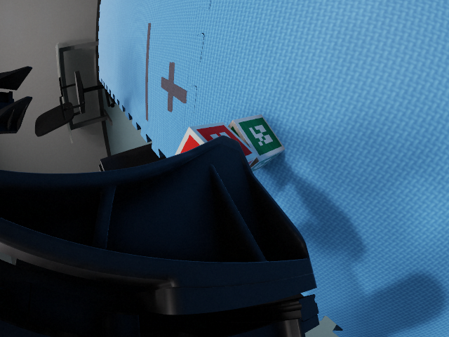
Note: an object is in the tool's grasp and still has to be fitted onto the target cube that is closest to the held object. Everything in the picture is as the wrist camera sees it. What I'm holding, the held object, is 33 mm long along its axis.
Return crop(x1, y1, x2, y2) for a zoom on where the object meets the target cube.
crop(180, 90, 310, 220)
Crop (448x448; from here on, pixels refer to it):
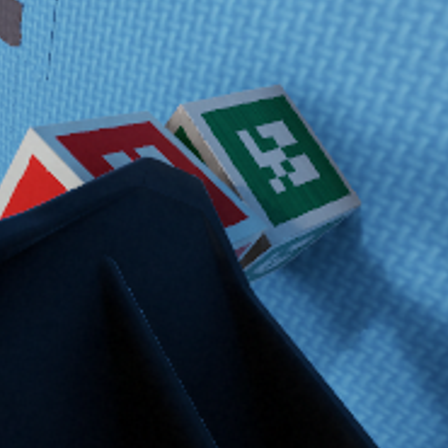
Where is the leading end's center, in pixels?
(162, 226)
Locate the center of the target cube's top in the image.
(183, 215)
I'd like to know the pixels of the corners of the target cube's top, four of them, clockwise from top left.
(180, 102), (273, 245), (186, 316), (111, 192)
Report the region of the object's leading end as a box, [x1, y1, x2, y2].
[75, 110, 268, 337]
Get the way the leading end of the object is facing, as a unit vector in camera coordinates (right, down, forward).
[0.56, -0.26, 0.78]
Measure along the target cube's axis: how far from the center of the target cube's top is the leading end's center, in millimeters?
6.2 mm
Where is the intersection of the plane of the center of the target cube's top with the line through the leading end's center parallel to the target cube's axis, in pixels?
(185, 218)
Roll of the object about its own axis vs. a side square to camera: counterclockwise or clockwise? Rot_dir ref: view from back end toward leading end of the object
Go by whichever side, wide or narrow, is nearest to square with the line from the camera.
Counterclockwise
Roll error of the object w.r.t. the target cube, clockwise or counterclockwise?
Counterclockwise
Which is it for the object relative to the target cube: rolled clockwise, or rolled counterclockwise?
Counterclockwise
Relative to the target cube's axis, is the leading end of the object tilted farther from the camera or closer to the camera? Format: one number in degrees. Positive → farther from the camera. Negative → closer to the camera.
15
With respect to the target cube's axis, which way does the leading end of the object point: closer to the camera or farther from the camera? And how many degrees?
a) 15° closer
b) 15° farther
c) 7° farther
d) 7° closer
b
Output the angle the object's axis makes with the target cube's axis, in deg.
15°
